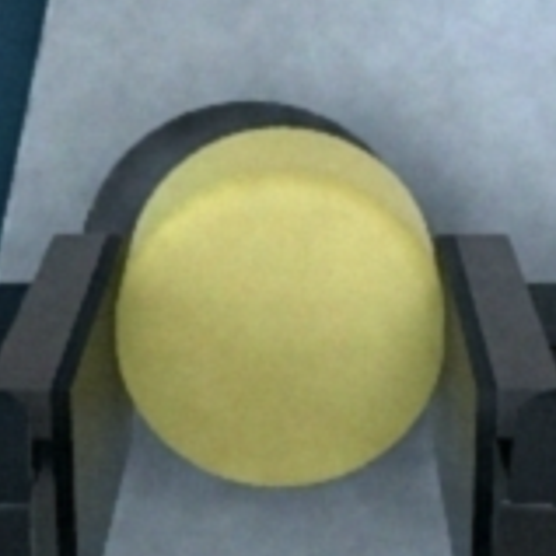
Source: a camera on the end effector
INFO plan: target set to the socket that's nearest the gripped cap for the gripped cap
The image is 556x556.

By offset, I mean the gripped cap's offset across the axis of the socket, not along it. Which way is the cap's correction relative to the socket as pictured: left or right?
Left

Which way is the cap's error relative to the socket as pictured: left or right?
Right

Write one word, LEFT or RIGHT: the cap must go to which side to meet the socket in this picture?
LEFT

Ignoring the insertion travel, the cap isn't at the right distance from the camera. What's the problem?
It's too close to the camera.

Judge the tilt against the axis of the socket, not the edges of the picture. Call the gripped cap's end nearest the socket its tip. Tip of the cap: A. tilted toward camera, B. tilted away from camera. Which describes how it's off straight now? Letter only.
A
